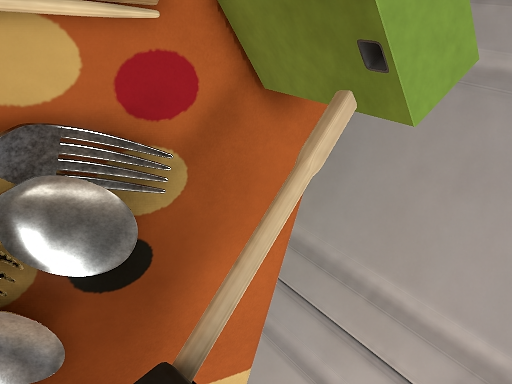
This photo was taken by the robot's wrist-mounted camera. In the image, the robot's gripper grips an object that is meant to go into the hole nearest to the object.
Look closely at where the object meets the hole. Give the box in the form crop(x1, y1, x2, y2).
crop(250, 0, 420, 170)
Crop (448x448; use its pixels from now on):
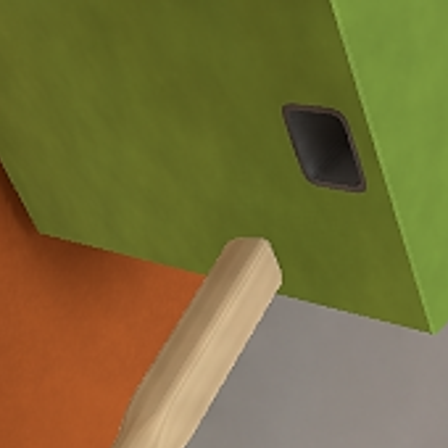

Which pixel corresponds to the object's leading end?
[258, 256]

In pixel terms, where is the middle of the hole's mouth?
[324, 148]

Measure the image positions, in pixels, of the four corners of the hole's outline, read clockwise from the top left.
[284, 109], [340, 114], [364, 188], [308, 179]

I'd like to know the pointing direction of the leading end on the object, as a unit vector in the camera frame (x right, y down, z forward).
[0.49, -0.77, 0.41]

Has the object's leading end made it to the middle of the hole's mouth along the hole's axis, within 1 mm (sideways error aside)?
No

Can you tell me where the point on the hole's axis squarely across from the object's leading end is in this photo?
[249, 220]

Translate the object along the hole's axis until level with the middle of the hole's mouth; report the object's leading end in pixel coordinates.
[330, 185]

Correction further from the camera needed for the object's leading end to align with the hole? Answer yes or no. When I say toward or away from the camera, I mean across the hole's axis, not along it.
No

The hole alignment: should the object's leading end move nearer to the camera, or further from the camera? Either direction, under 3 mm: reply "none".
Nearer

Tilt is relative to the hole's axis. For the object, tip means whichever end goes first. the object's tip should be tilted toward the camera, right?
yes

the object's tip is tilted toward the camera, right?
no

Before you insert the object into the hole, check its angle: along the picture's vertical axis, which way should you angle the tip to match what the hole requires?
Down

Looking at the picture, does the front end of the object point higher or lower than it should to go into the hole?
higher

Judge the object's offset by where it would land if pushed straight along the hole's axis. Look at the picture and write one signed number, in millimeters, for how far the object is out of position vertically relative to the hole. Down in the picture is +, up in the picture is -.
+3.7 mm

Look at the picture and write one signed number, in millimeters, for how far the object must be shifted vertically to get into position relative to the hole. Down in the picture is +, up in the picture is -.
-3.7 mm
